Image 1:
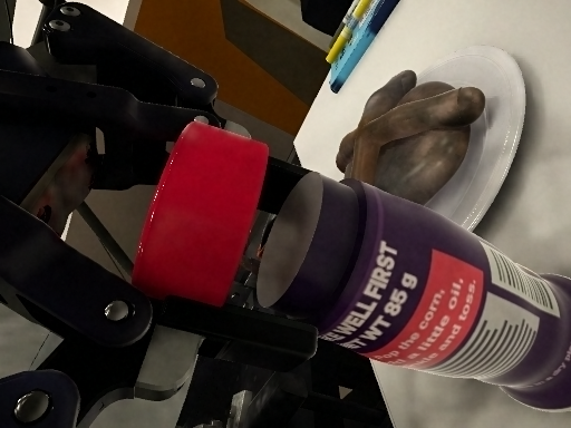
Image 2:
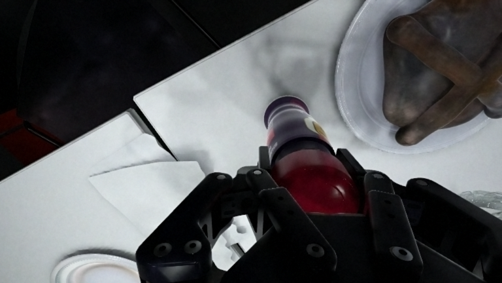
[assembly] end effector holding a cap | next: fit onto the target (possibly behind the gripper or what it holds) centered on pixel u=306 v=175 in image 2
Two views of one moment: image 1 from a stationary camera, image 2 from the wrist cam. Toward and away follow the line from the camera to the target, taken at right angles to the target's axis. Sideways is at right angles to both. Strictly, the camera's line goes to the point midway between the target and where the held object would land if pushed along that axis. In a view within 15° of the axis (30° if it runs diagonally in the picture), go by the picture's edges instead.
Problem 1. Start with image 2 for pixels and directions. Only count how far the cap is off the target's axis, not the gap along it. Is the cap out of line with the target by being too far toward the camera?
Yes
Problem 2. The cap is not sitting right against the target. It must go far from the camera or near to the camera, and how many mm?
Far from the camera, by 2.6 mm.
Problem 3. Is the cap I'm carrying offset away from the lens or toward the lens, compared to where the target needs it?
It's offset toward the lens.
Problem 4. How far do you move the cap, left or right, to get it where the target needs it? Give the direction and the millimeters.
2.1 mm right
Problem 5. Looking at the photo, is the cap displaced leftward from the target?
Yes
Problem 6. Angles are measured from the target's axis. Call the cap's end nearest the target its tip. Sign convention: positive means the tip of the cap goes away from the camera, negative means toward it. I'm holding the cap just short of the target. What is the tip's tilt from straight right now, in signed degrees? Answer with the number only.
5.4
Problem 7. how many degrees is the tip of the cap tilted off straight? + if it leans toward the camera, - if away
-5.4°
